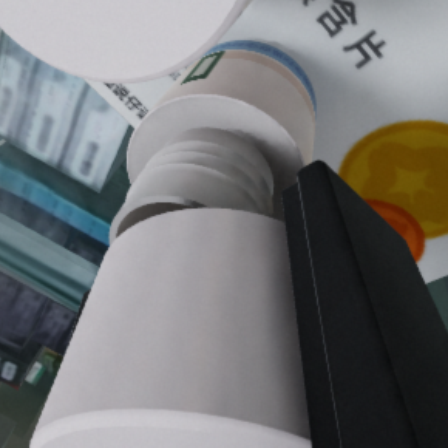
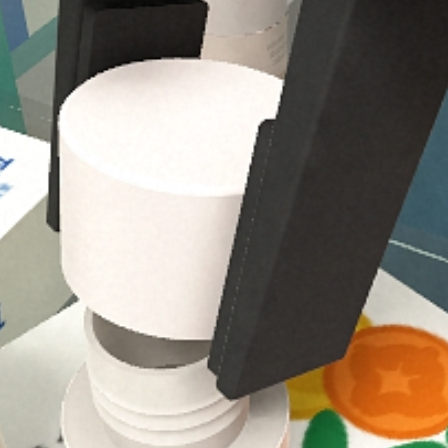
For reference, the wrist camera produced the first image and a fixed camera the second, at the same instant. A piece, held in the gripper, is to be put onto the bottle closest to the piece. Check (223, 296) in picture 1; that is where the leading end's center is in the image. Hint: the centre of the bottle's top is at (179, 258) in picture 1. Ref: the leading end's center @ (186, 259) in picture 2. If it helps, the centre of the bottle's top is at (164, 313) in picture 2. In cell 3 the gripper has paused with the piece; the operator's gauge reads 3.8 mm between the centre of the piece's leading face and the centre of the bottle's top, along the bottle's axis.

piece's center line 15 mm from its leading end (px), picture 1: (212, 392)
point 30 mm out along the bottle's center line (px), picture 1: (98, 445)
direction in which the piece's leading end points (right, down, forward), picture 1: [0.12, -0.60, 0.79]
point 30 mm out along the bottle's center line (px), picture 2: (148, 164)
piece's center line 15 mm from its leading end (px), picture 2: (191, 182)
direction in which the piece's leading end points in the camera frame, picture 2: [-0.07, 0.80, 0.59]
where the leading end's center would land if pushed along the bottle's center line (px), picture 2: (187, 276)
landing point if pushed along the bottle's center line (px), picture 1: (228, 279)

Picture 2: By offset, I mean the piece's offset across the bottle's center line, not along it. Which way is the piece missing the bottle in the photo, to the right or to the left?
It's missing it to the right.

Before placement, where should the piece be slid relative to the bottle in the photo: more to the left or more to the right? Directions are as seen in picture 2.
It should be slid more to the left.

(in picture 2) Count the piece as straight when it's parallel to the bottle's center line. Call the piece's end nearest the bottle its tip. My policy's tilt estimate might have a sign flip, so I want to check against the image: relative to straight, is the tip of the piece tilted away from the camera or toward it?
The tip is tilted toward the camera.

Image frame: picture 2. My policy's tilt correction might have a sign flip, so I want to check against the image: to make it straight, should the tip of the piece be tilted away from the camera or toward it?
The tip should be tilted away from the camera.

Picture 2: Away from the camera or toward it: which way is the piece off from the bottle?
away

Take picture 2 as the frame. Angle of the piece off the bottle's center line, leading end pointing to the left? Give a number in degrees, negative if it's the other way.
7
